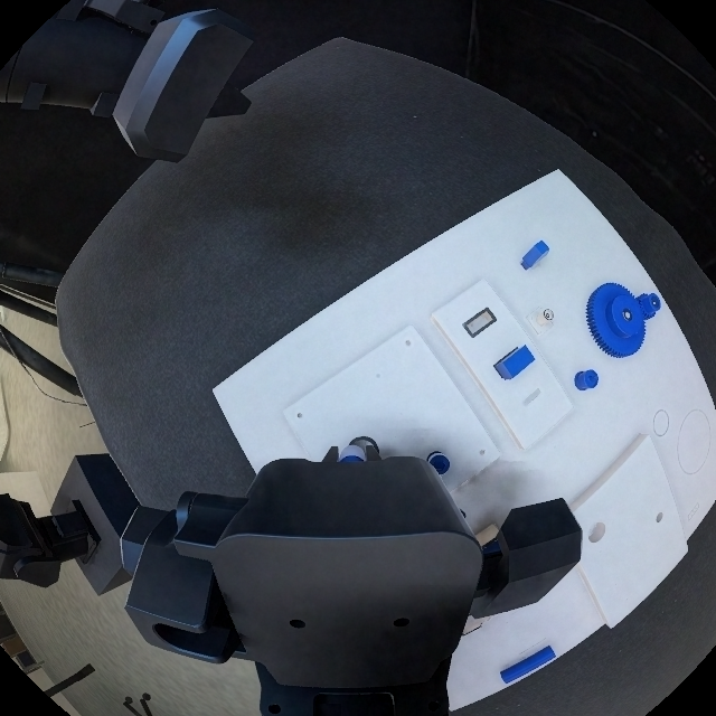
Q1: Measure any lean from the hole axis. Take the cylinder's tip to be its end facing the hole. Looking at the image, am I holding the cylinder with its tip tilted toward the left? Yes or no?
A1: Yes

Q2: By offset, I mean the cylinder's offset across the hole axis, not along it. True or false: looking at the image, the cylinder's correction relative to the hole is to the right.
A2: True

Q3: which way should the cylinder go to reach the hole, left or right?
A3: right

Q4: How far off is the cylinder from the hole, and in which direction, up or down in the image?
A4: 3 mm down
